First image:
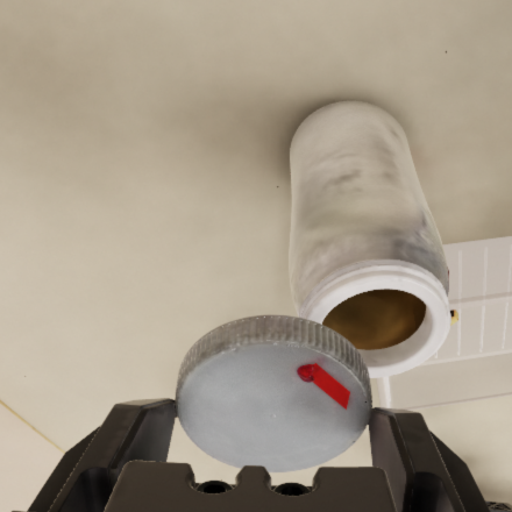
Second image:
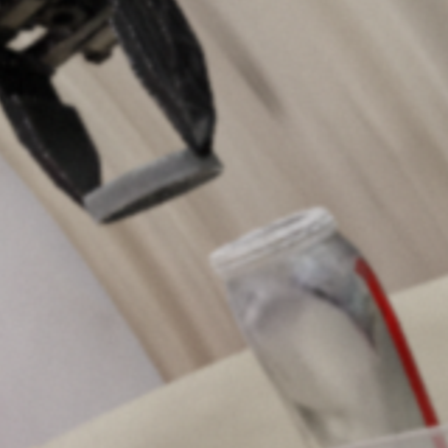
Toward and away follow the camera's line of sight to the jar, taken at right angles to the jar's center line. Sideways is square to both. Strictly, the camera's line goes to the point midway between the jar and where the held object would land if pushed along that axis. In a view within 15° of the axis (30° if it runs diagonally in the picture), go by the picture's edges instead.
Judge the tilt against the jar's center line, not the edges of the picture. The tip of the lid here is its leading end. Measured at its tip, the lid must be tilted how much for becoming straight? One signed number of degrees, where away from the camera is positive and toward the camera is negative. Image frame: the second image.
+5°
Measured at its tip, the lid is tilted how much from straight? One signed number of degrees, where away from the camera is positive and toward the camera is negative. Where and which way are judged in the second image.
-5°
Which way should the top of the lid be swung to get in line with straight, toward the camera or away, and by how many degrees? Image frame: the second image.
Toward the camera, 5°
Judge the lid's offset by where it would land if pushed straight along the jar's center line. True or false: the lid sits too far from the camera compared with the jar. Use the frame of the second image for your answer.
True
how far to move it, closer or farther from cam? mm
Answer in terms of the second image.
closer, 17 mm
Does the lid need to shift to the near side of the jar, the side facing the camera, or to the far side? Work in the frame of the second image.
near
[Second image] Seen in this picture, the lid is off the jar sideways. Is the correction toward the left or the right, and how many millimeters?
Toward the right, 25 mm
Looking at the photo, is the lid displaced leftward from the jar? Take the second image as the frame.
Yes
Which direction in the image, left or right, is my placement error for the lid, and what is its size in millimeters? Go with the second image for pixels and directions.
Left, 25 mm
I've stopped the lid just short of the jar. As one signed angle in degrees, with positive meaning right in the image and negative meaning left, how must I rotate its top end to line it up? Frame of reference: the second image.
-3°
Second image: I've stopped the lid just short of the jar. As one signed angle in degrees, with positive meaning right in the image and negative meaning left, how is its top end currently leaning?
3°
